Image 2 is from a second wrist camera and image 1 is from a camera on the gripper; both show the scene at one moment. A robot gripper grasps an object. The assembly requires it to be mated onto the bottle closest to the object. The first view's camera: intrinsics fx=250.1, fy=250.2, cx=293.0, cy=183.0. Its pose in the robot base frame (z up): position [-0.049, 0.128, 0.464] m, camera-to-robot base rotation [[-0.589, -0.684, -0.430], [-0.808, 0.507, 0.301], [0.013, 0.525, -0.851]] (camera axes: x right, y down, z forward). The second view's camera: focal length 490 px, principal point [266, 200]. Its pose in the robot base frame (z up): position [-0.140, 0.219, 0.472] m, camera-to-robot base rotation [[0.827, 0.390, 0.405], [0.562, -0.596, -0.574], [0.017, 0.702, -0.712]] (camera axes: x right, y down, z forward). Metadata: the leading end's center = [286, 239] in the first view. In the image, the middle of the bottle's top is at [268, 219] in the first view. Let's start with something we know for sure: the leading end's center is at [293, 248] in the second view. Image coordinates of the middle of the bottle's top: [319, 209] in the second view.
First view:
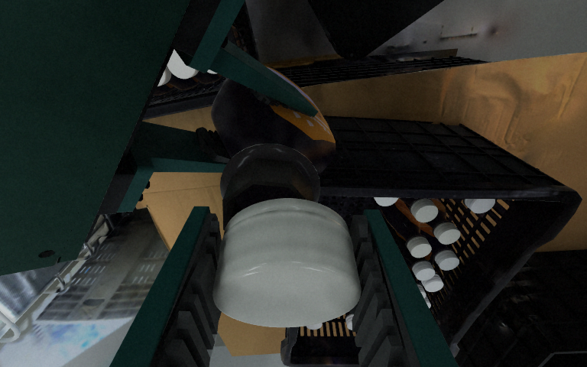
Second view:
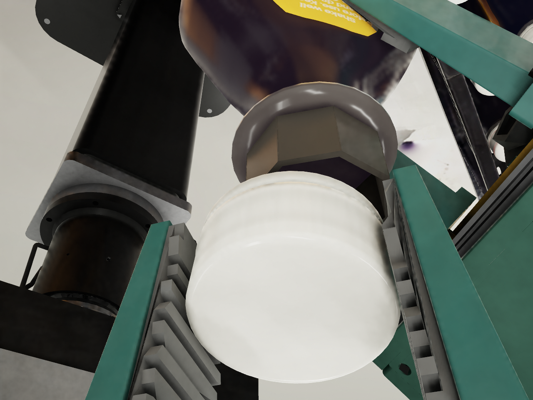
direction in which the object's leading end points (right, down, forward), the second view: [0.06, -0.57, 0.82]
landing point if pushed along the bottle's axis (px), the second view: [290, 216]
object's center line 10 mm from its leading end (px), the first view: [287, 270]

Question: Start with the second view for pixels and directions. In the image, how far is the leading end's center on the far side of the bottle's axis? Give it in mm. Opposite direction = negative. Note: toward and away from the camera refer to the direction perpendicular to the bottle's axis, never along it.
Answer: 1.1

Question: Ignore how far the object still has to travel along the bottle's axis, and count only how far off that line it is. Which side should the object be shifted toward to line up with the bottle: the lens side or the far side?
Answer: the lens side
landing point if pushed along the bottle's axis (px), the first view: [287, 220]
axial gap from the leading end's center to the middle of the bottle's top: 8.9 mm
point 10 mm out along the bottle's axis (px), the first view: [265, 241]
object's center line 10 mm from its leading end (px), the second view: [292, 284]

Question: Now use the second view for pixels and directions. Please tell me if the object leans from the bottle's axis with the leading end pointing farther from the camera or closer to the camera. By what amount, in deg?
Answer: 11 degrees farther

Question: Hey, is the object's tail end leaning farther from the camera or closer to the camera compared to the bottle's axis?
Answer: closer
